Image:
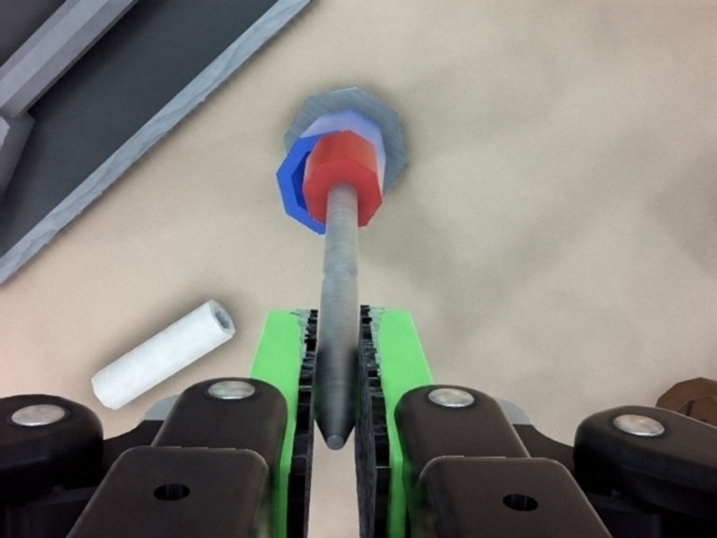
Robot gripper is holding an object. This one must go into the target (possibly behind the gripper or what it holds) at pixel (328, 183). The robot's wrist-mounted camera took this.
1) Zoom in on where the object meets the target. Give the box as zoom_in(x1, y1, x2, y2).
zoom_in(210, 30, 480, 300)
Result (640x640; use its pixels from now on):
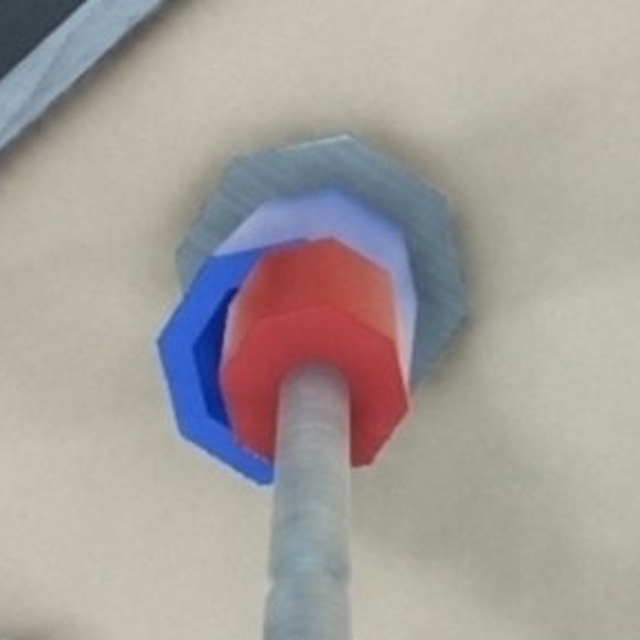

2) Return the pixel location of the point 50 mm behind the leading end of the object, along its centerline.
(310, 524)

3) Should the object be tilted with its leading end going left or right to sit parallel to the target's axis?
right

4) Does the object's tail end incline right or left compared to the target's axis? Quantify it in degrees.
right, 3°

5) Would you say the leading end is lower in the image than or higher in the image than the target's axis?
higher

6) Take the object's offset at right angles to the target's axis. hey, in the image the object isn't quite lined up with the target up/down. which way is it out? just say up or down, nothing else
up

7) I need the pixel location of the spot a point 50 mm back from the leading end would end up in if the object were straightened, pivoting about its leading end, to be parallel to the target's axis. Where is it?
(277, 408)

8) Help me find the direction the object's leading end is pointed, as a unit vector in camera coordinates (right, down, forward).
[-0.01, -0.47, 0.88]

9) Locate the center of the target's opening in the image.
(281, 364)

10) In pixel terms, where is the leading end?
(316, 319)

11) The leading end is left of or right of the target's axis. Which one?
right

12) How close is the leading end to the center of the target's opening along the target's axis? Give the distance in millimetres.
Hard to tell from nearly end-on: roughly 11 to 37 mm. A look from the side would help.

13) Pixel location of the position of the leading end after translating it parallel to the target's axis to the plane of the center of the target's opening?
(332, 283)

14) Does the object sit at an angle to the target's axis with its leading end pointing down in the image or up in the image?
up
